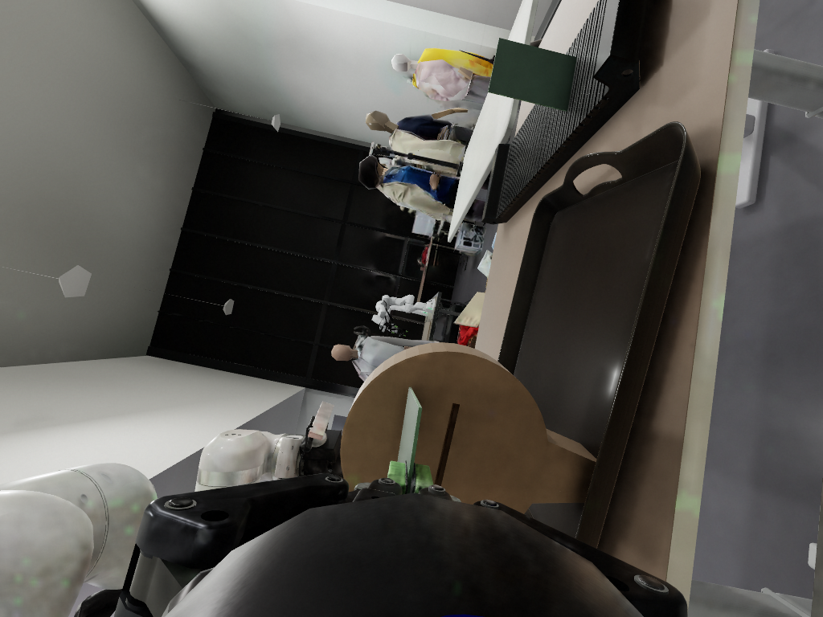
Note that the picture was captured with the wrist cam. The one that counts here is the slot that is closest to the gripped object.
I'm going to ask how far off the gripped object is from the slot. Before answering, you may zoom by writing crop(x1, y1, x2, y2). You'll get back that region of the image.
crop(280, 280, 540, 540)
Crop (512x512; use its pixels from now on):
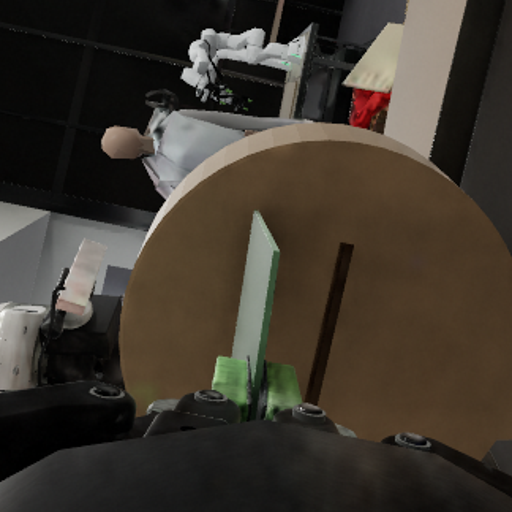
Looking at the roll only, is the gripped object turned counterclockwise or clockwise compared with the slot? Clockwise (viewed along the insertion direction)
counterclockwise
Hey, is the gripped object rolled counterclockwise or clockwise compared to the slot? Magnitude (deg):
2.6 degrees counterclockwise
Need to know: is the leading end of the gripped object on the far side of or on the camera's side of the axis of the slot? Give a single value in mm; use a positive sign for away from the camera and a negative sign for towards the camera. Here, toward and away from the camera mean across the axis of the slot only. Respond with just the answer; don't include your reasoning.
-21
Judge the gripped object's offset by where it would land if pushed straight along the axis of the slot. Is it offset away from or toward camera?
Toward
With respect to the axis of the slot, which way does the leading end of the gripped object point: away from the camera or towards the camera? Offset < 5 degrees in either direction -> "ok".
away
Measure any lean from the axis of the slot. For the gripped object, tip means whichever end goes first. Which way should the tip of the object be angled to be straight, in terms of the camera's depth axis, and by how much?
Toward the camera, 13.6°
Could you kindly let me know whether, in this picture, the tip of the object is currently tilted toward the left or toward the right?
The tip is tilted toward the left.
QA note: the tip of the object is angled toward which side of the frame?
Left
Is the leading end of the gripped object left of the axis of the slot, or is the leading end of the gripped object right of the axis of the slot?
left
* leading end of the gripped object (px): (239,316)
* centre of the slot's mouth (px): (324,343)
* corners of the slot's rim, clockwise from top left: (340,242), (354,244), (309,441), (295,439)
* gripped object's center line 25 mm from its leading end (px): (240,332)
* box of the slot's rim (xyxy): [295, 242, 354, 441]
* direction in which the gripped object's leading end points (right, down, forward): [-0.04, 0.15, 0.99]
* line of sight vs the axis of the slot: 28.6 degrees
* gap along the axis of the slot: 12 mm
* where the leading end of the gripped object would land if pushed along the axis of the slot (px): (240,302)
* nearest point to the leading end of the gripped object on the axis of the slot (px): (328,359)
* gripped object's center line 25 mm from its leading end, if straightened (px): (238,350)
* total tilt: 13.9 degrees
